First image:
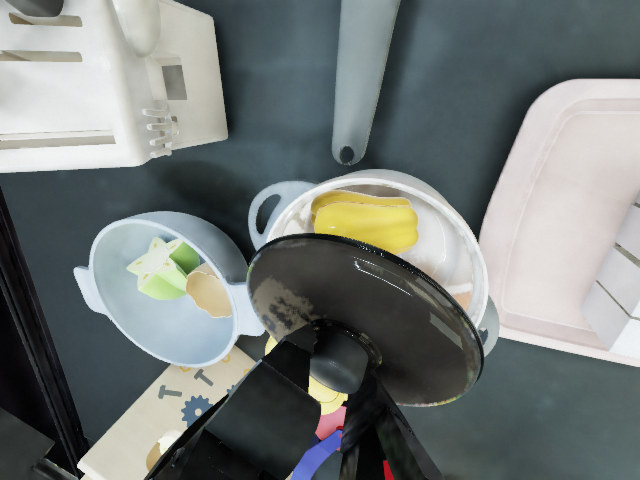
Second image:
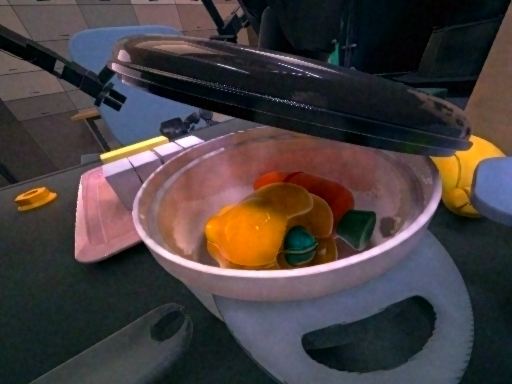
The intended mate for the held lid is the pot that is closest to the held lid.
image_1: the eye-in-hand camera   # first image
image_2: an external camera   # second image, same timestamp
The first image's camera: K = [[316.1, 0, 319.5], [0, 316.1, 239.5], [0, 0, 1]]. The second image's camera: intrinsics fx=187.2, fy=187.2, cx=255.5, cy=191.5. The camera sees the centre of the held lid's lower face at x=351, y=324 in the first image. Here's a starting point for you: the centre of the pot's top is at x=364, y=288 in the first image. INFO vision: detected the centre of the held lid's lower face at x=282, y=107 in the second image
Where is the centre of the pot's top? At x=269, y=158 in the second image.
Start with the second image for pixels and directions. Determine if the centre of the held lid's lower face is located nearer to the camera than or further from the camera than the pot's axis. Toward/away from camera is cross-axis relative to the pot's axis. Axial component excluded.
Further
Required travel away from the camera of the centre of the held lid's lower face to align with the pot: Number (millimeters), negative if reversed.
-4.2
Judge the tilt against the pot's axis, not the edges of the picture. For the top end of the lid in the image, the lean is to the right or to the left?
right
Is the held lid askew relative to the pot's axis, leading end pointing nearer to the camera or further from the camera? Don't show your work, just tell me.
Nearer
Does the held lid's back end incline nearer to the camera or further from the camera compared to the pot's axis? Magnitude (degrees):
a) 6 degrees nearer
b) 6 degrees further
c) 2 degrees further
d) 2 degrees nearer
b
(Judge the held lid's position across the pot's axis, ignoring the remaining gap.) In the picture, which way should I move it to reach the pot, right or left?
left
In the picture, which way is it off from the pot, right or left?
right
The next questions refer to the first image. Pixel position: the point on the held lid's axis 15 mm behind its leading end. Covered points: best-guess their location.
x=339, y=351
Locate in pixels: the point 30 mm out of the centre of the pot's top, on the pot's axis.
x=353, y=324
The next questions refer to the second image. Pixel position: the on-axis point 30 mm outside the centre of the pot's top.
x=260, y=82
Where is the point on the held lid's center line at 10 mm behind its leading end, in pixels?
x=289, y=79
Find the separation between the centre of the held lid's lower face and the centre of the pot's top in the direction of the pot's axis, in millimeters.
19.8
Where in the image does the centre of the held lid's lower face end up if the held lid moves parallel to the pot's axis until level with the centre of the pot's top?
x=285, y=152
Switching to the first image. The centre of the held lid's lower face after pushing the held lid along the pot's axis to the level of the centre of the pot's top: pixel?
x=358, y=301
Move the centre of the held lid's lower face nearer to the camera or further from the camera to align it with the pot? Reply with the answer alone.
Nearer
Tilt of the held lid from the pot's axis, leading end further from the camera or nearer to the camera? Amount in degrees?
20 degrees nearer
